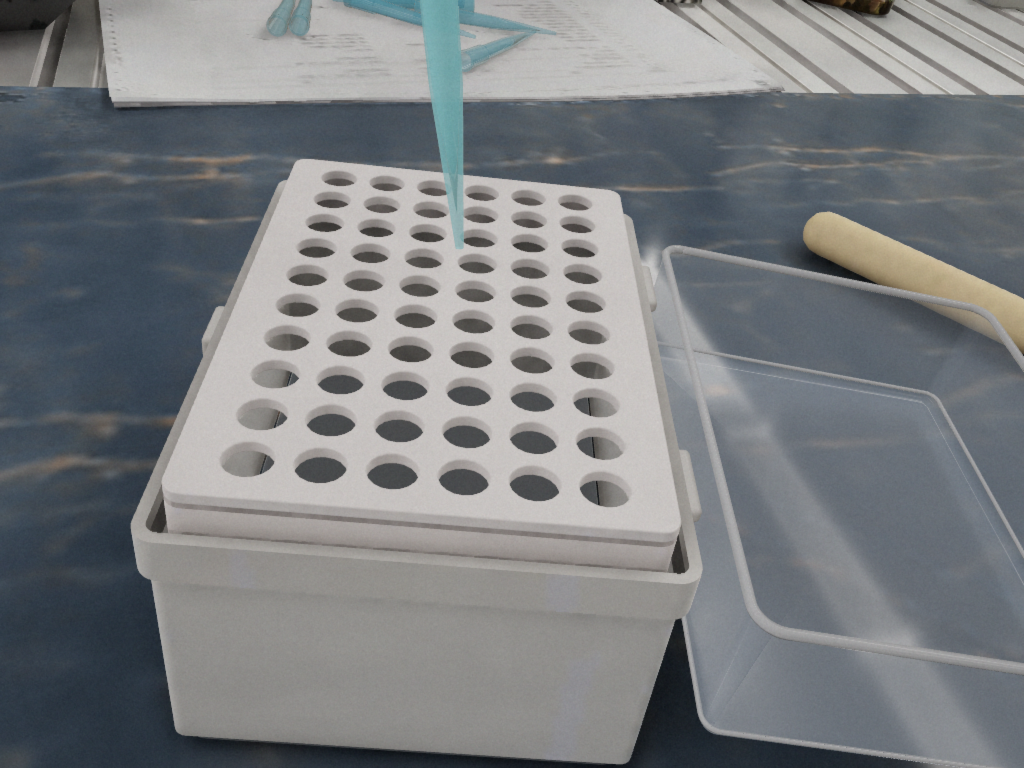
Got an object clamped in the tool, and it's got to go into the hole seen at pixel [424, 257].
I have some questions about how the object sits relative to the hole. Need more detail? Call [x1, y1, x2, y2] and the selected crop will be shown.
[330, 60, 580, 310]
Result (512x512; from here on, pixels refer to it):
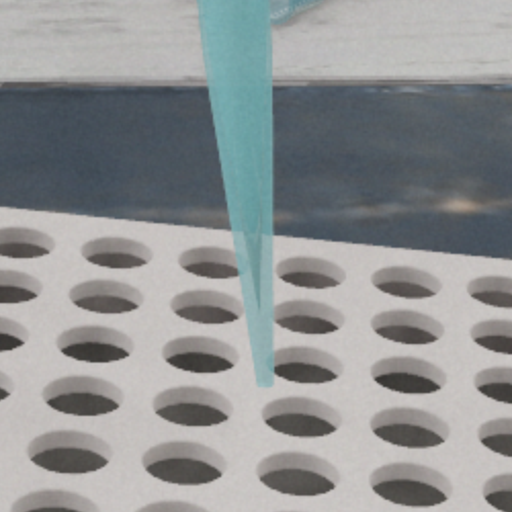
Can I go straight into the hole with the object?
No. Swing the object's upper end 9° to the right and 9° nearer to the camera, pivoting on its bottom. Shift the object 6.8 mm to the left and 2.2 mm further from the camera. Then guide it straight in.
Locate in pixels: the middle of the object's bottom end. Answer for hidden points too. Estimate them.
x=265, y=385
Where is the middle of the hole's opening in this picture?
x=192, y=405
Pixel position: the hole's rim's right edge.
x=233, y=408
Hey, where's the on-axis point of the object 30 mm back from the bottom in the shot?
x=238, y=62
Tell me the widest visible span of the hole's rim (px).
80 px
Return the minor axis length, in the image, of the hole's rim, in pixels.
40 px
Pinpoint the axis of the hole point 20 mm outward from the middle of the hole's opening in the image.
x=205, y=213
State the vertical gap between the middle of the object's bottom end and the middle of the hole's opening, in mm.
4.1 mm
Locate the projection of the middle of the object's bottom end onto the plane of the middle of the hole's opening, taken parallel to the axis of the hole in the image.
x=262, y=422
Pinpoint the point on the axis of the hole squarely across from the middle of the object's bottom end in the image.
x=195, y=367
